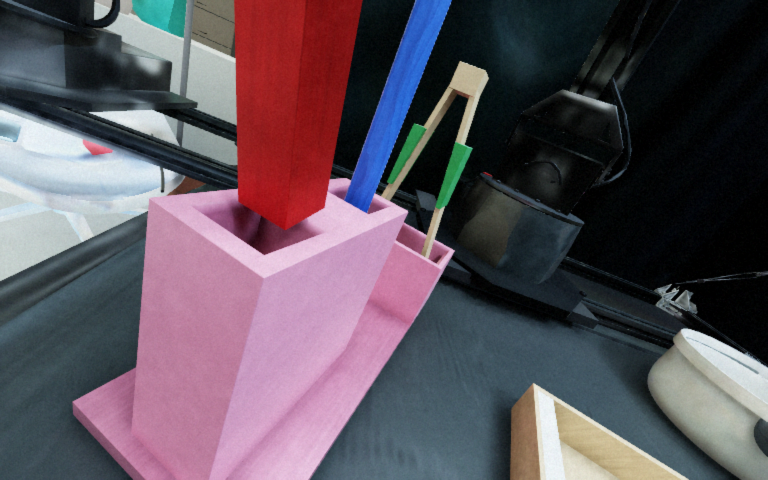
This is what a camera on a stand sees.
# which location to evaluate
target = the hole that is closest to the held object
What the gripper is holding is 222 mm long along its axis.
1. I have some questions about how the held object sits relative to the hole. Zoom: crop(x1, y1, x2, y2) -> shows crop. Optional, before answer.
crop(70, 0, 400, 330)
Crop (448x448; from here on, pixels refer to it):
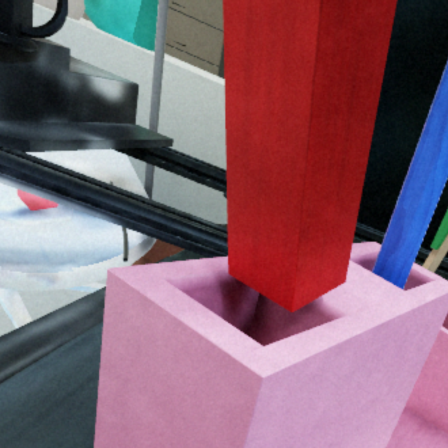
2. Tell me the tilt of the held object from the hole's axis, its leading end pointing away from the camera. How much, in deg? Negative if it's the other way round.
11
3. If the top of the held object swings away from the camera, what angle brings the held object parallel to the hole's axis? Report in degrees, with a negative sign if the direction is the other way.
11
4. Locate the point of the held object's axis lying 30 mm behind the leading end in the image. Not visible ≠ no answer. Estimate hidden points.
(304, 106)
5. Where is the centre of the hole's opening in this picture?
(264, 298)
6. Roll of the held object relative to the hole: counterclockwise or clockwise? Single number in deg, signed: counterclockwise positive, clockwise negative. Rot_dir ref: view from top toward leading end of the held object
1
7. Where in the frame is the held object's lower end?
(289, 278)
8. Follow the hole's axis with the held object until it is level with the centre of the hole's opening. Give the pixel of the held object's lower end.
(284, 300)
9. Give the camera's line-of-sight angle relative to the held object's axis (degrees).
56 degrees
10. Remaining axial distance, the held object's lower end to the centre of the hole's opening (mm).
4.6 mm
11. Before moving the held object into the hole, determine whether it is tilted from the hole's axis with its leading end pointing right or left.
Right
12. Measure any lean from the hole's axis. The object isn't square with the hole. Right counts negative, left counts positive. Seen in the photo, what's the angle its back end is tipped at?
8°
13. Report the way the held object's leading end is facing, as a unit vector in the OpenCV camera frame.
[-0.27, 0.76, 0.59]
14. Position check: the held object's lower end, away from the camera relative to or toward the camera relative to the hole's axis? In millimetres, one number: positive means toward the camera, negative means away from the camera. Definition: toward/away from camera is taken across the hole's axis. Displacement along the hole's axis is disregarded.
-1.4
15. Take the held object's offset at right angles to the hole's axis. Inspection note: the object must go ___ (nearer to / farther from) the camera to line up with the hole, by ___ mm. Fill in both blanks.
Nearer to, 1.4 mm
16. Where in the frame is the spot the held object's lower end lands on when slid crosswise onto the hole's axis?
(270, 276)
